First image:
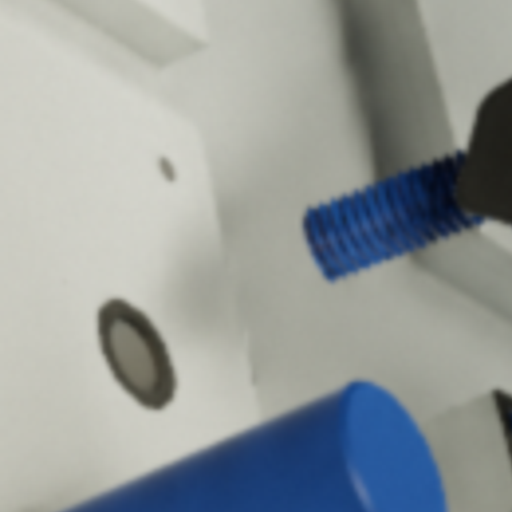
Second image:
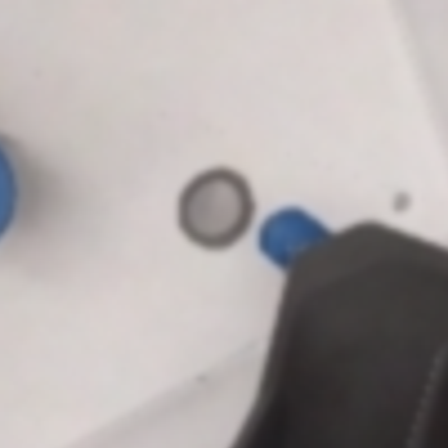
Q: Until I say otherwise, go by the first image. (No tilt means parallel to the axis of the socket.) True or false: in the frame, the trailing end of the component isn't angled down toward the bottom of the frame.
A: False
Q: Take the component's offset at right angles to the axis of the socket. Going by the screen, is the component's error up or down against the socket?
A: The error is up on the screen.
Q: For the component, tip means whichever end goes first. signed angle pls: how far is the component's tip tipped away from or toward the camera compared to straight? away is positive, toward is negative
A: -8°
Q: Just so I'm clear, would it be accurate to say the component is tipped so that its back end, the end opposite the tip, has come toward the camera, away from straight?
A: No
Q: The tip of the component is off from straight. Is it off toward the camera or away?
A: toward
